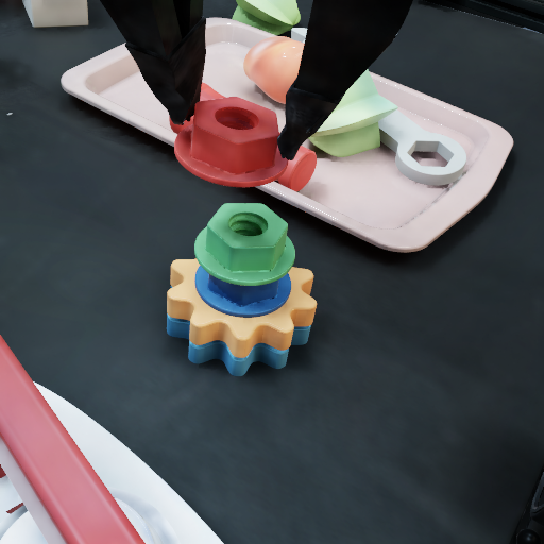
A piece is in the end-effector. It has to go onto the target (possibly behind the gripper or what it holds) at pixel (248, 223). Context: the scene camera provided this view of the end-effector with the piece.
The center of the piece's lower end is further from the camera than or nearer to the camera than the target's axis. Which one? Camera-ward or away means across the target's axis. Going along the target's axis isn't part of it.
nearer
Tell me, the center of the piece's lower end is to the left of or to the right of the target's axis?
left
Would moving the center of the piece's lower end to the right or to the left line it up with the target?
right
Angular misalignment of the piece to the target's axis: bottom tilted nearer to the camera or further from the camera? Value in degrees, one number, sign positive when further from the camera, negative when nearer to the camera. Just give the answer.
0
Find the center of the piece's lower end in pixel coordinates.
[231, 155]
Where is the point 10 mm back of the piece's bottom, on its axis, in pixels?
[235, 125]
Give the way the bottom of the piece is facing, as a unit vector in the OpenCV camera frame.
[-0.17, 0.74, 0.65]
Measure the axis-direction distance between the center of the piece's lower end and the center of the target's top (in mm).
26.0 mm
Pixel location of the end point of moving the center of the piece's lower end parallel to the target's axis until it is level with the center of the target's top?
[224, 223]
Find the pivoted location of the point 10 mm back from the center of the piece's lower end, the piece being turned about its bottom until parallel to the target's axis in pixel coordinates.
[234, 125]
